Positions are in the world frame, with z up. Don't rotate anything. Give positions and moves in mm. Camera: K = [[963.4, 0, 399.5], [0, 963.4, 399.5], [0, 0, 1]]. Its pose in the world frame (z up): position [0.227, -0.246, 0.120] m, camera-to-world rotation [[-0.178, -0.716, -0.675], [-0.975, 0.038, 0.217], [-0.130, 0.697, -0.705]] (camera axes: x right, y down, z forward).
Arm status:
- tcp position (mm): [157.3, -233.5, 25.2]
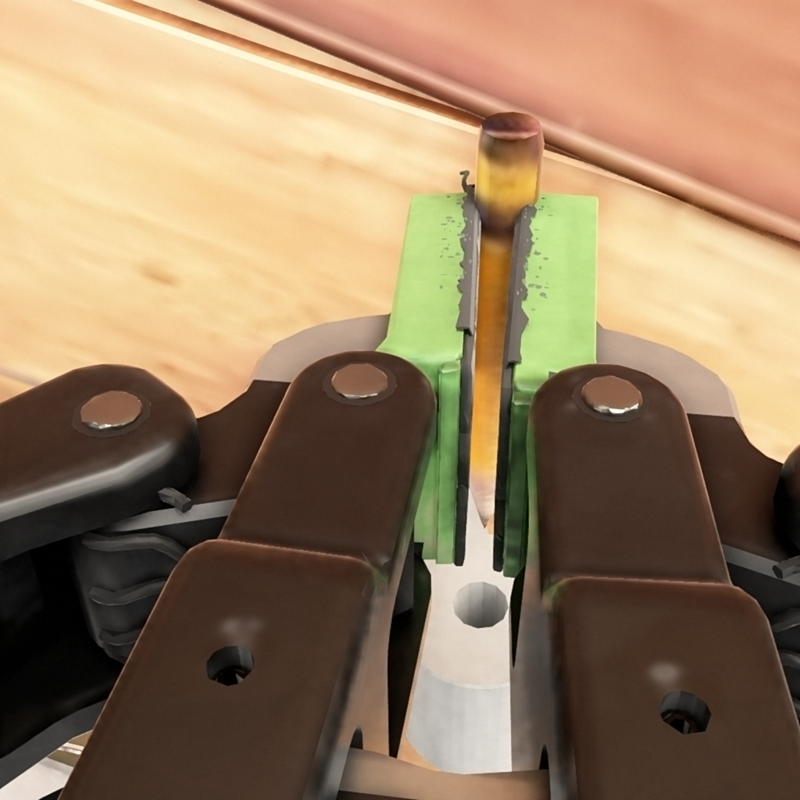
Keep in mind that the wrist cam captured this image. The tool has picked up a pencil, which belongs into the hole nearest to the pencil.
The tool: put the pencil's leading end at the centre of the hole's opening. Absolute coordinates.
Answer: [147.7, -232.2, 32.6]

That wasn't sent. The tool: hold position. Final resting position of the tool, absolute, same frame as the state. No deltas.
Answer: [157.3, -233.5, 25.2]
